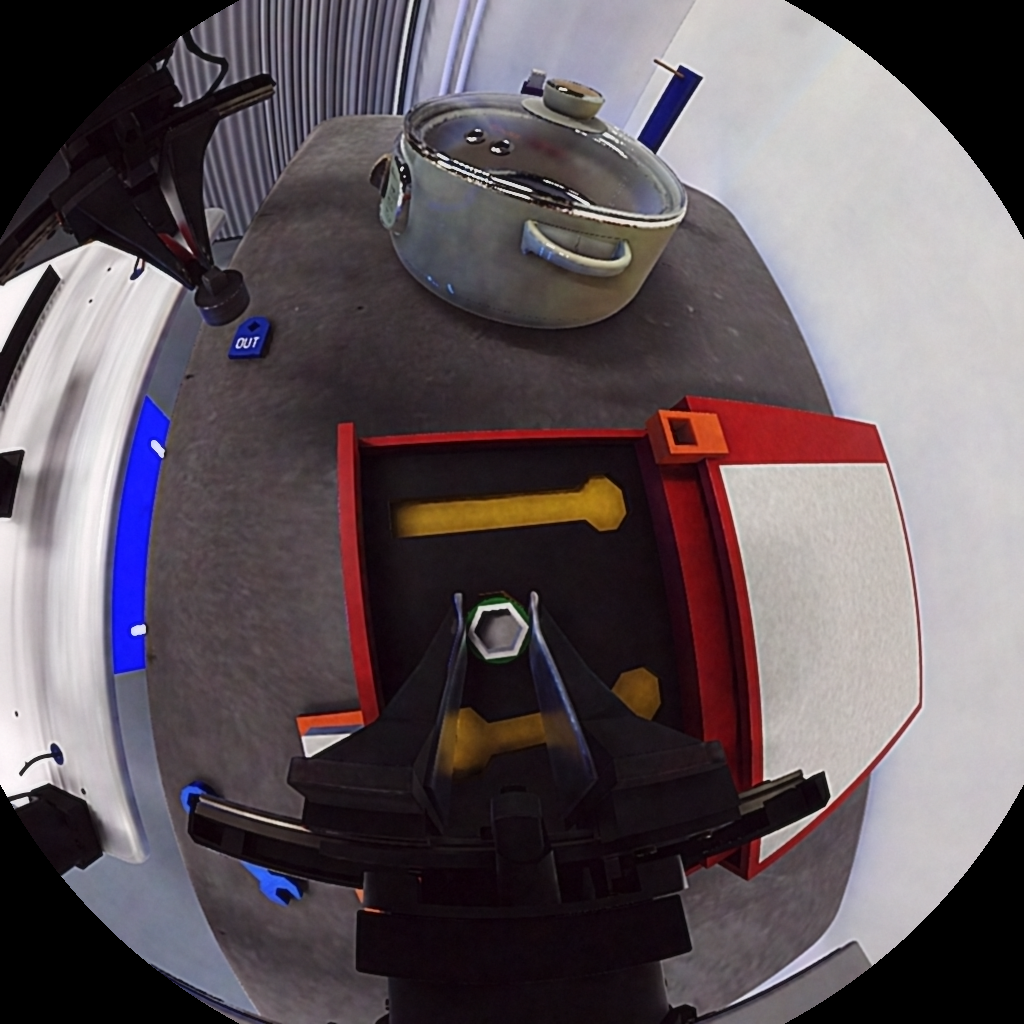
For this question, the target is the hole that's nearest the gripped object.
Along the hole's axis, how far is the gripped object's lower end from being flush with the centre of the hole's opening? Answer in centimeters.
Unclear from nearly end-on: roughly 0.30 to 2.00 cm. A look from the side would help.
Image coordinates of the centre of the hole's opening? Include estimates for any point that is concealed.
[496, 622]
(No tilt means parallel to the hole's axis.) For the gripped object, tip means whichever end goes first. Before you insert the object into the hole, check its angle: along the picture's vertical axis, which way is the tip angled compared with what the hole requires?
Up
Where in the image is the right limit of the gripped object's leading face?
[523, 624]
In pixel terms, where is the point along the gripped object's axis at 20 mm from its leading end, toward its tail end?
[497, 629]
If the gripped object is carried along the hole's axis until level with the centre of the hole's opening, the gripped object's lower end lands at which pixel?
[492, 623]
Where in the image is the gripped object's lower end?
[495, 623]
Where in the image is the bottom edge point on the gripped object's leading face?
[494, 651]
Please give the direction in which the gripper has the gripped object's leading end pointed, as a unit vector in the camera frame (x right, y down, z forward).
[-0.08, 0.17, 0.98]
